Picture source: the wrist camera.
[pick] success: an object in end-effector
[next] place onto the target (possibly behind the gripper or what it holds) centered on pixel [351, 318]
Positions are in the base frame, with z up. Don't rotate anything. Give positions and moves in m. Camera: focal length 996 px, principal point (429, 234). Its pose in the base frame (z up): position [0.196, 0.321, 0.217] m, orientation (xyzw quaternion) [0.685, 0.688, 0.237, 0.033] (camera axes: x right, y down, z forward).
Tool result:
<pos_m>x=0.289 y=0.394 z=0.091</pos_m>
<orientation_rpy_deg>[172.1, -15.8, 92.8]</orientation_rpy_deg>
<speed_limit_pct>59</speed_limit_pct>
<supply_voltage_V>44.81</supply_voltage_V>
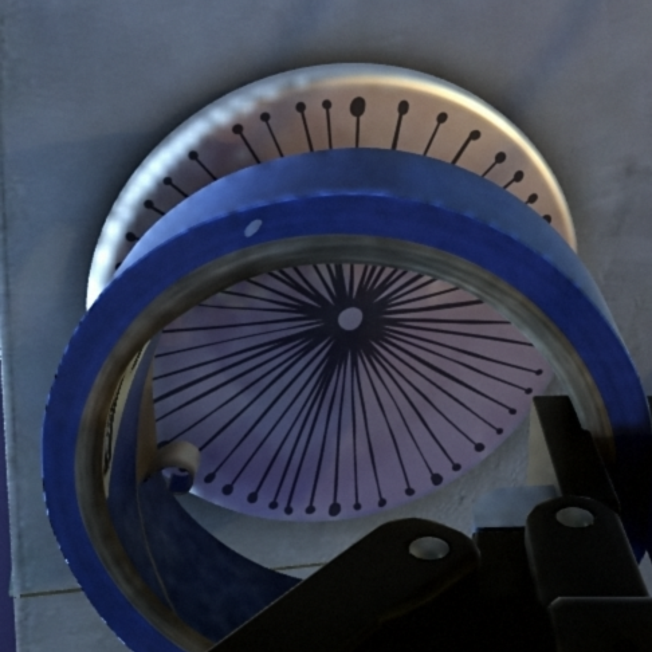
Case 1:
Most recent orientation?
[172.1, -15.8, 92.8]
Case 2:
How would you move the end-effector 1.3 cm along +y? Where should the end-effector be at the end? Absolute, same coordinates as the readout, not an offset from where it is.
x=0.289 y=0.407 z=0.091
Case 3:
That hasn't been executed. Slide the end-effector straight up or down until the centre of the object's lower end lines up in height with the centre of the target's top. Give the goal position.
x=0.289 y=0.394 z=0.056
